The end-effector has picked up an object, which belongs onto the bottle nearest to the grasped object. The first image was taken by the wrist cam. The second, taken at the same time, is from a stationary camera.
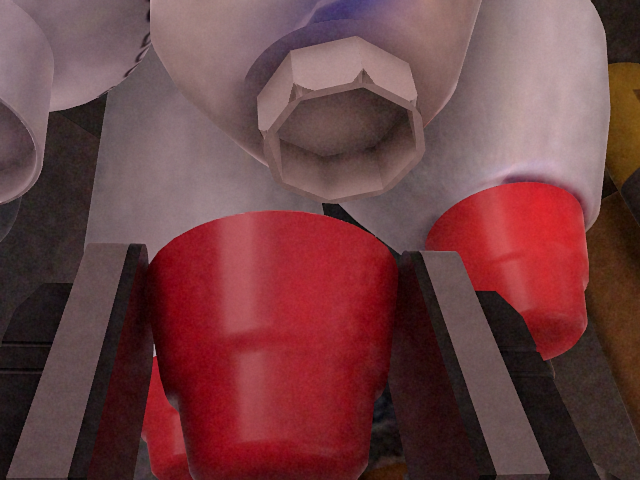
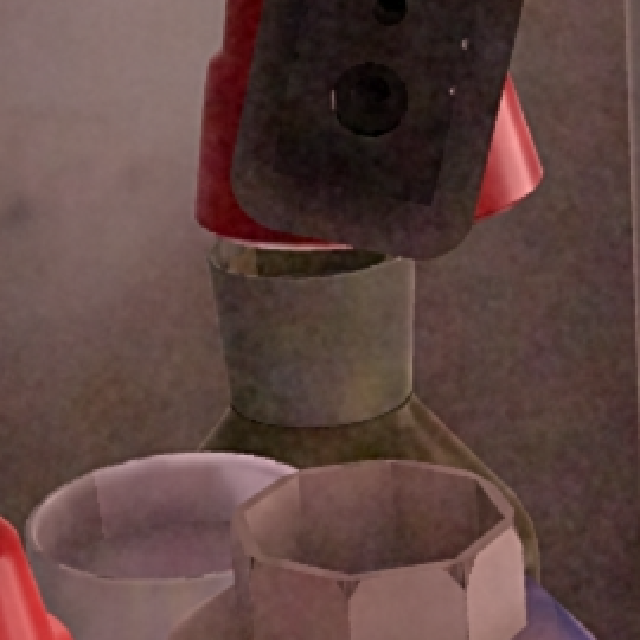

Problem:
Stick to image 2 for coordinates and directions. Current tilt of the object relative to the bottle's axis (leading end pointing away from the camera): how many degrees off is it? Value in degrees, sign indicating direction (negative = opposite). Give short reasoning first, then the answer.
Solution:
If it were straight, the object would be seen about 74° from end-on
It's seen about 75° from end-on
Its back end leans 75 - 74 = 1° farther from the camera, so its leading end points closer to the camera
Answer: -1

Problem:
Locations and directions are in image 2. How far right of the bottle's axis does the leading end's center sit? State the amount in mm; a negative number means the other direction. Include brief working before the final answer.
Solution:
Leading end at (367, 200), bottle at (371, 515)
Gap along the axis ≈ 28.1 mm
Pushed straight on, it lands at (385, 459)
Its miss has a component of 17.3 px right
Scale that way ≈ 9.95 px/mm
Offset = 17.3 / 9.95 = 1.7 mm
Answer: 1.7

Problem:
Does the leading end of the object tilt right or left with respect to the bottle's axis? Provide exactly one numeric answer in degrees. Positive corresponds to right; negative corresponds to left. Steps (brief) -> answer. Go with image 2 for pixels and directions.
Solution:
Leading end at (367, 200)
10 mm back along its center line: (355, 103)
If it were straight, that would be at (361, 103)
The difference has a component of 5.7 px left
At about 10.11 px/mm, that's 5.7 / 10.11 = 0.6 mm
Its back end leans asin(0.6 / 10) = 3° that way, so its leading end points right
Answer: 3

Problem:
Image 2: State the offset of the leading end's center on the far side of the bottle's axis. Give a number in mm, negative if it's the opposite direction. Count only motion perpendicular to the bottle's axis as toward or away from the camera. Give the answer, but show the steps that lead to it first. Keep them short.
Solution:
Image 2: leading end at (367, 200), bottle at (371, 515)
Image 1: leading end at (273, 283), bottle at (345, 148)
Let g be the gap along the axis, d the offset away from image 2's camera, and s the offset to the right in image 2
s ≈ 1.7 mm
In image 2 it looks 31.2 mm out along the axis: 0.91 g + 0.42 d = 31.2
In image 1 it looks -13.0 mm across the axis (right is positive): -0.99 d + 0.16 s = -13.0
Solving: g = 28.1 mm, d = 13.4 mm
Answer: 13.4
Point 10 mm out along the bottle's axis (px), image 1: (352, 191)
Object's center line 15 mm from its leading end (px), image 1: (276, 382)
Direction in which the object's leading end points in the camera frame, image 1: [-0.07, -0.81, 0.59]
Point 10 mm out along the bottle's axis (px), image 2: (365, 420)
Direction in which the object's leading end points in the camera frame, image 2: [0.14, 0.96, 0.23]
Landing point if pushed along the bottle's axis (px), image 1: (264, 145)
